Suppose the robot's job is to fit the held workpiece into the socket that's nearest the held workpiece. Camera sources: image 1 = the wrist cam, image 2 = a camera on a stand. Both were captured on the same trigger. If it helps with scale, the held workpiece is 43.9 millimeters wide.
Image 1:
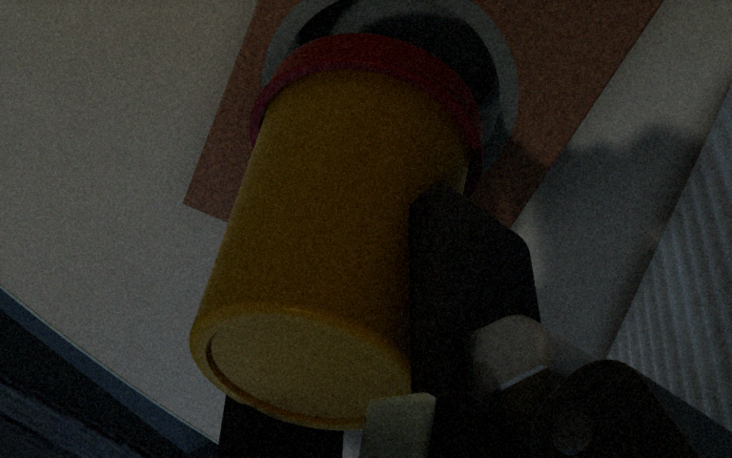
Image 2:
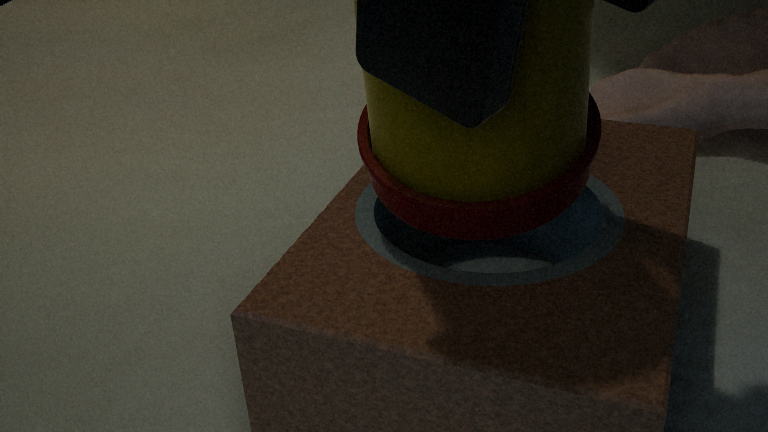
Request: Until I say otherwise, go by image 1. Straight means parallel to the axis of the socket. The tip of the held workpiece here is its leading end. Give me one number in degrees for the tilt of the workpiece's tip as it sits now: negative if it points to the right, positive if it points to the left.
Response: -2°
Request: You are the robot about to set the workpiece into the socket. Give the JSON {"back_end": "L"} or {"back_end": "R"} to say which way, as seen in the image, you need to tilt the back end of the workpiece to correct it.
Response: {"back_end": "R"}
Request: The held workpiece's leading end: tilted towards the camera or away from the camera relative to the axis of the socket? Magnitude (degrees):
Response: towards, 17°
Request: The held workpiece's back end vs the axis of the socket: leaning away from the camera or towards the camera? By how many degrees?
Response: away, 17°
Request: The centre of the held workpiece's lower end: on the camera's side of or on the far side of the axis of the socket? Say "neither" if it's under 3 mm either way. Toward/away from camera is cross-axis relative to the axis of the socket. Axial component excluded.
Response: neither
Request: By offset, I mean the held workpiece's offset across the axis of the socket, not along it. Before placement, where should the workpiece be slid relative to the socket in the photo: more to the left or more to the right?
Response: It should be slid more to the right.
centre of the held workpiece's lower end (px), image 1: (373, 119)
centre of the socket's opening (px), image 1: (388, 99)
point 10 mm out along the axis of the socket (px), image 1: (383, 121)
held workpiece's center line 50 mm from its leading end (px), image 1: (312, 338)
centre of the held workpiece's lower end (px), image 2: (478, 159)
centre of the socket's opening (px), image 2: (487, 207)
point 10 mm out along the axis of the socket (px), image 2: (488, 162)
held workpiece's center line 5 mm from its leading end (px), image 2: (477, 139)
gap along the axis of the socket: 10 mm
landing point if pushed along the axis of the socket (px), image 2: (476, 206)
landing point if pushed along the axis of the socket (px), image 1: (378, 95)
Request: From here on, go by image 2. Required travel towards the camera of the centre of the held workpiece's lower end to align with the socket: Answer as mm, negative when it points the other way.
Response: 0
